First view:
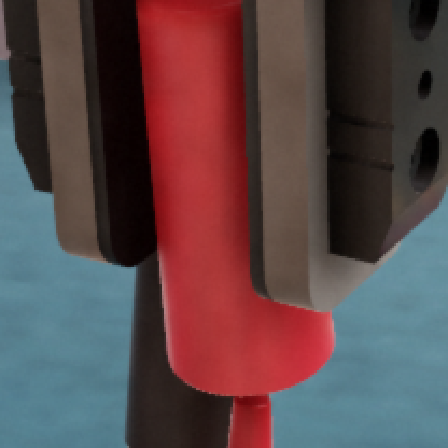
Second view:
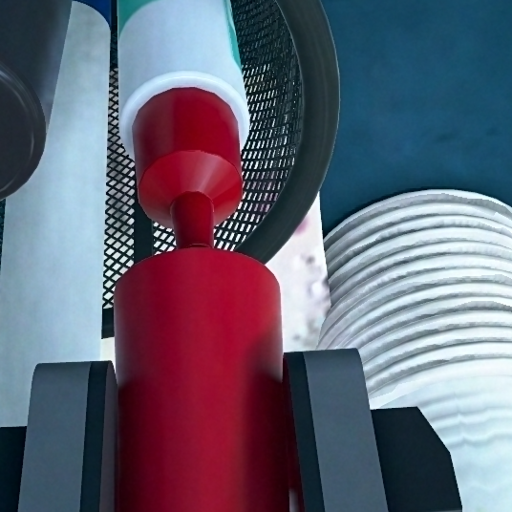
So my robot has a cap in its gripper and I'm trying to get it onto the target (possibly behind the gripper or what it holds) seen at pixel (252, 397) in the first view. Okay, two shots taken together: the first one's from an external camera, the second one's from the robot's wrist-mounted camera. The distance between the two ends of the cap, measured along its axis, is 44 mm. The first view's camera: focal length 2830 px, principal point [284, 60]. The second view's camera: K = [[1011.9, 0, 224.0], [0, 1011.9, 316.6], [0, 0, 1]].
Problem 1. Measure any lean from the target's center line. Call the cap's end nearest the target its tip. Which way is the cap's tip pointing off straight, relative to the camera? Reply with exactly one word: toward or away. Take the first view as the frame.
away
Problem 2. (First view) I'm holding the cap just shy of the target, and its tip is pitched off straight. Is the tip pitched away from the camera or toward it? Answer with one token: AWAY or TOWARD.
AWAY
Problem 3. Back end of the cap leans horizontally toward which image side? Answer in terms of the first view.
Left
